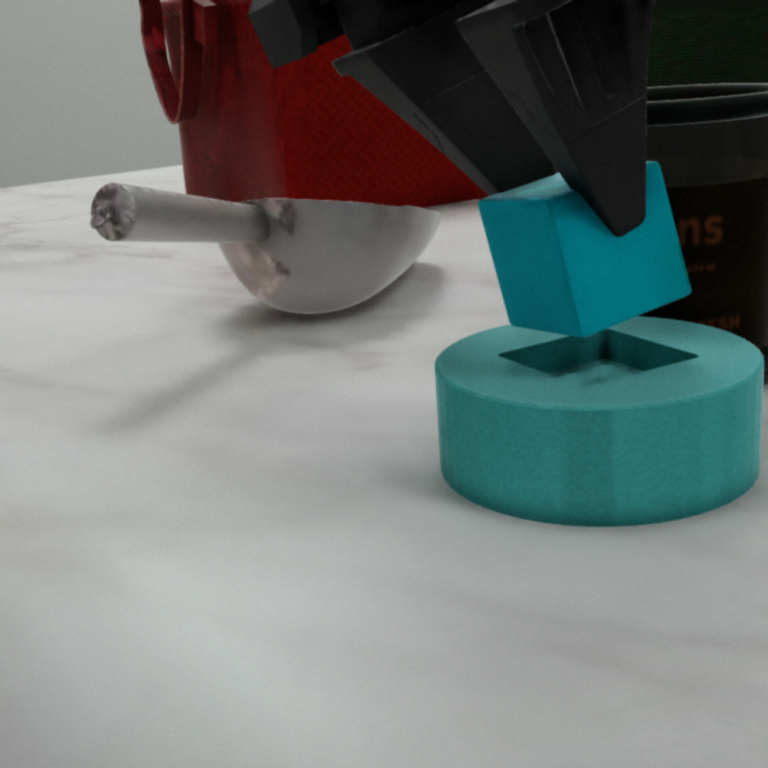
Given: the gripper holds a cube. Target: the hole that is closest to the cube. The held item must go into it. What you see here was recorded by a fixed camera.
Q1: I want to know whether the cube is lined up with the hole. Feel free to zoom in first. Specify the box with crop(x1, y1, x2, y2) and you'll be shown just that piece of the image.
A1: crop(418, 150, 768, 500)
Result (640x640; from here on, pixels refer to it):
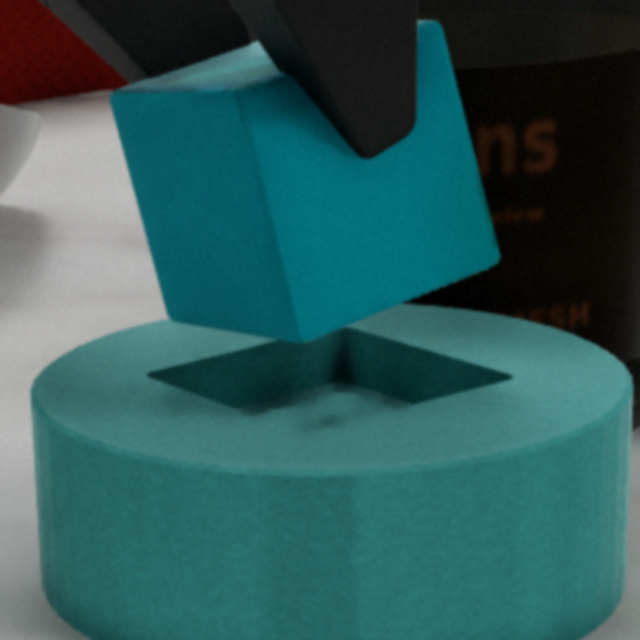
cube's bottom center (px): [327, 294]
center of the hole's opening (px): [322, 374]
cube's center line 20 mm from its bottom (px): [301, 173]
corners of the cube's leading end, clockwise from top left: [161, 323], [351, 248], [506, 264], [300, 349]
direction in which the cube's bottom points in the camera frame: [0.26, 0.93, 0.27]
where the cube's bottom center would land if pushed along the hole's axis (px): [328, 374]

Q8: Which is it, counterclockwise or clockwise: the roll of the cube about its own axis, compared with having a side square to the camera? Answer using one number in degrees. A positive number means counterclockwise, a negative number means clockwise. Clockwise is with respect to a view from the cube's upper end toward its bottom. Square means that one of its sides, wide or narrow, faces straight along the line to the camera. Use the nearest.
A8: +34

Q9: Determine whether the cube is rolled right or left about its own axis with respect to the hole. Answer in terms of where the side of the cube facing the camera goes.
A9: left

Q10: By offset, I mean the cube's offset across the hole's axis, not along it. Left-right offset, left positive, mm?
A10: -1.0 mm

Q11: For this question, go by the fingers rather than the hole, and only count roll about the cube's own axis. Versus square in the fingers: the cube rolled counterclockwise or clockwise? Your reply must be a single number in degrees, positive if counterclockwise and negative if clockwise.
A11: -2

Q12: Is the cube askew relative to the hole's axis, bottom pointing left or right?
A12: right

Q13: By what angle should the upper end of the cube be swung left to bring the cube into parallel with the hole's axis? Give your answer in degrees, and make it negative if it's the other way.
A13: -11
